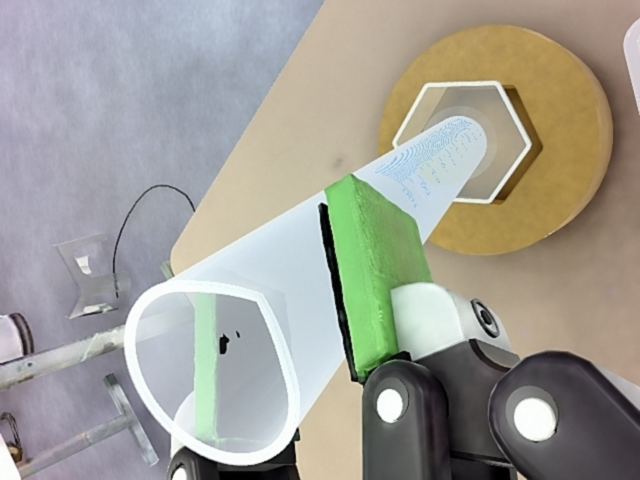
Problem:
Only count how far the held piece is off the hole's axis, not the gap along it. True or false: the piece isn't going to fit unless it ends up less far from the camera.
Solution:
True
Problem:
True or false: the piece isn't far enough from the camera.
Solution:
False
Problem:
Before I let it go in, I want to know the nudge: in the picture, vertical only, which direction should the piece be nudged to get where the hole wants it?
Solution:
Down
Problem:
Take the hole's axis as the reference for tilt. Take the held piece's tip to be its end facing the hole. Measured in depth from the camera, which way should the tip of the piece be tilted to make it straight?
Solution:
Toward the camera
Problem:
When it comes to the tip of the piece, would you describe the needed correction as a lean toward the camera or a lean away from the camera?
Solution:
Toward
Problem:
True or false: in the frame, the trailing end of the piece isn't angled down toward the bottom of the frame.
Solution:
False
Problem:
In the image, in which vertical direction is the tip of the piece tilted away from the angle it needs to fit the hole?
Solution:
Up
